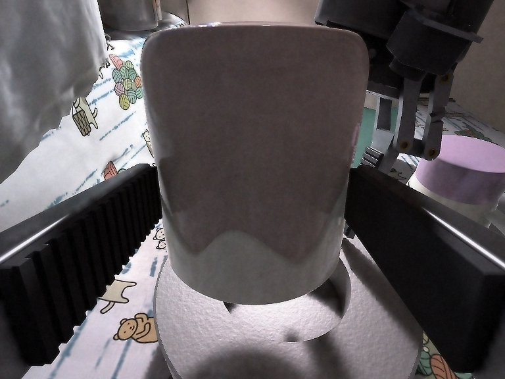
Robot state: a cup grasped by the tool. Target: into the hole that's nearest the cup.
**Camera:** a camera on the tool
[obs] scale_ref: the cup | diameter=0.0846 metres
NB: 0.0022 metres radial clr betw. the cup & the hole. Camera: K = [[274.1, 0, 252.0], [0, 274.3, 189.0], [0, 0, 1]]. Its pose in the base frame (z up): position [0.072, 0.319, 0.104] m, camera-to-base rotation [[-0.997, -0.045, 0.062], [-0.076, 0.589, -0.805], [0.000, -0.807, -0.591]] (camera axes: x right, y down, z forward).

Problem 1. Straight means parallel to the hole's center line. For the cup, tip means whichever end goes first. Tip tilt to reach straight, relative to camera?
11° away from the camera.
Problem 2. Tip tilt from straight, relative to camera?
11° toward the camera.
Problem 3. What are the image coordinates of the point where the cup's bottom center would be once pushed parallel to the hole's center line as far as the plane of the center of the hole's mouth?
[253, 299]
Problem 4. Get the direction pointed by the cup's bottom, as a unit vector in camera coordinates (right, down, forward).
[0.00, 0.91, 0.42]
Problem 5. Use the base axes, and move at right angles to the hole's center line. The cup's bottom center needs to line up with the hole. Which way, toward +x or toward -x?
-x
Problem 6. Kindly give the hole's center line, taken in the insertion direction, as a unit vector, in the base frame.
[0.00, 0.00, -1.00]
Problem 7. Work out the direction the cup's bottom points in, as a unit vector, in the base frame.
[-0.01, 0.20, -0.98]
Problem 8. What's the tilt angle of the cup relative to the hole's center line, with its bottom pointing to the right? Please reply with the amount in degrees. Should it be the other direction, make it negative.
1
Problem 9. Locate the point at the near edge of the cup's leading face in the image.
[242, 306]
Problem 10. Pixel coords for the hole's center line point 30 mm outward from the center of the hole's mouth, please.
[286, 243]
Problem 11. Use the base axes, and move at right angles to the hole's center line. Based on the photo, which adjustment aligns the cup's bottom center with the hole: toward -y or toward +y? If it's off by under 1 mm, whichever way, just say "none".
-y
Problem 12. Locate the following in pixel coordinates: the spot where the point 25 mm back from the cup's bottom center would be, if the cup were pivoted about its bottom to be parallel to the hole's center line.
[253, 201]
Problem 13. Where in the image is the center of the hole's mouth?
[283, 274]
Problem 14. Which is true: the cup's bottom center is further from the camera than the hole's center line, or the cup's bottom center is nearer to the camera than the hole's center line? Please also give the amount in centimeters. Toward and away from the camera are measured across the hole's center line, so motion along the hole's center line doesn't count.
2.1 cm nearer
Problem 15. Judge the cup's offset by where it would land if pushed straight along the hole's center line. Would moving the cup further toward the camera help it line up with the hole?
No
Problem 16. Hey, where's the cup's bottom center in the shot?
[253, 239]
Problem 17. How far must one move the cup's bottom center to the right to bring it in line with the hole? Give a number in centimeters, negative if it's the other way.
1.9
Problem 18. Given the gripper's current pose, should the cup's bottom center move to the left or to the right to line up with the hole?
right
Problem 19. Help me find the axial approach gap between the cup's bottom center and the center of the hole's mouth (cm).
5.3
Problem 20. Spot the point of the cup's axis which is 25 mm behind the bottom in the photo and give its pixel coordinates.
[253, 196]
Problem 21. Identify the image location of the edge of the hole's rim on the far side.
[284, 228]
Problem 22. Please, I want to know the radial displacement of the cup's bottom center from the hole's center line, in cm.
2.8
